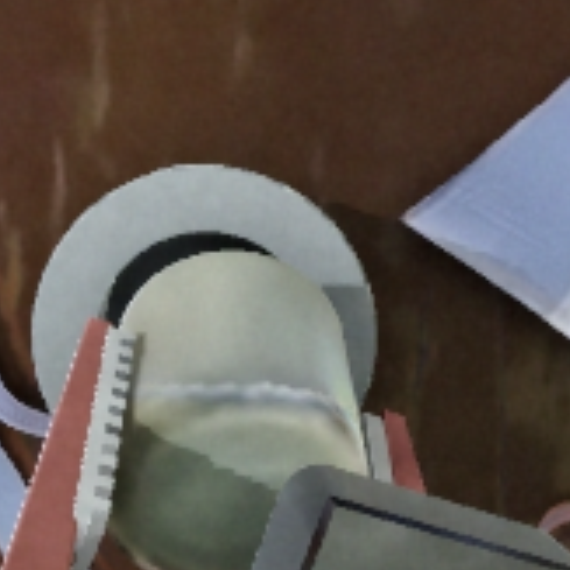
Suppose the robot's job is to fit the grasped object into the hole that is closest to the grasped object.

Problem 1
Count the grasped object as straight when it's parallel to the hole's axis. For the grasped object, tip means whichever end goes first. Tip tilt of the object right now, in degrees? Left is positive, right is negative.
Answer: -2°
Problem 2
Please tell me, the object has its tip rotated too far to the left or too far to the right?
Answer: Too far to the right.
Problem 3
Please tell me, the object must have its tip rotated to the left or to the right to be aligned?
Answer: To the left.
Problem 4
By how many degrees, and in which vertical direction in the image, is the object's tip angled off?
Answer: 21° up
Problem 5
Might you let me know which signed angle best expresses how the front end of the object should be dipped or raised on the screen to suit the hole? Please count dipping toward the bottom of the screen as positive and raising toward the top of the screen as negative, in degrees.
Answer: +21°
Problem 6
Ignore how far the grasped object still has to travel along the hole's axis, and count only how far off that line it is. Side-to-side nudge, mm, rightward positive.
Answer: -4.1 mm
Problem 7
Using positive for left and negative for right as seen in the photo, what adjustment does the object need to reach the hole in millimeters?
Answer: +4.1 mm
